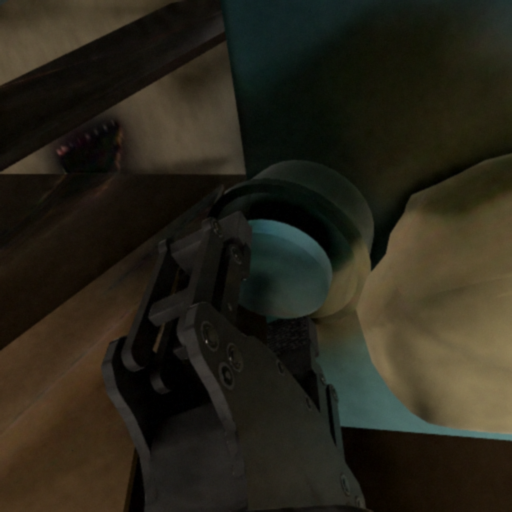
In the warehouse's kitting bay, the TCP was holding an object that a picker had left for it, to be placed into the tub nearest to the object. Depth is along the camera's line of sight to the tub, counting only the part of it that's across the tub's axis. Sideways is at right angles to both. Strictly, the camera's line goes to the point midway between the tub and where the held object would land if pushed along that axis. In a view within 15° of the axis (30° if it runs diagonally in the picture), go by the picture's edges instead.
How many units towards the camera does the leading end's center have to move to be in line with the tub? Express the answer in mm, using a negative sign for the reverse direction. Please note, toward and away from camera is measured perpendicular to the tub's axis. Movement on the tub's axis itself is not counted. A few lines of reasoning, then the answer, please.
Leading end at (275, 261), tub at (281, 260)
Gap along the axis ≈ 13.0 mm
Pushed straight in, it lands at (289, 241)
Its miss has a component of 19.5 px closer to the camera
Scale that way ≈ 1.76 px/mm
Offset = 19.5 / 1.76 = 11.1 mm
Answer: -11.1

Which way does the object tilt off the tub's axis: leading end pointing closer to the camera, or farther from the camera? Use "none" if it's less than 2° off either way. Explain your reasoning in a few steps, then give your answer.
Leading end at (275, 261)
10 mm back along its center line: (268, 280)
If it were straight, that would be at (264, 278)
The difference has a component of 0.1 px farther from the camera
At about 1.81 px/mm, that's 0.1 / 1.81 = 0.1 mm
Its rear end leans asin(0.1 / 10) = 1° that way, so its leading end points closer to the camera
Answer: none

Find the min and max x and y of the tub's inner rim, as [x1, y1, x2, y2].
[213, 193, 357, 317]

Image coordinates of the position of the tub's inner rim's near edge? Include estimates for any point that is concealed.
(315, 209)

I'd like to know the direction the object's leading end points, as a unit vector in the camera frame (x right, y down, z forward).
[0.30, -0.68, 0.67]
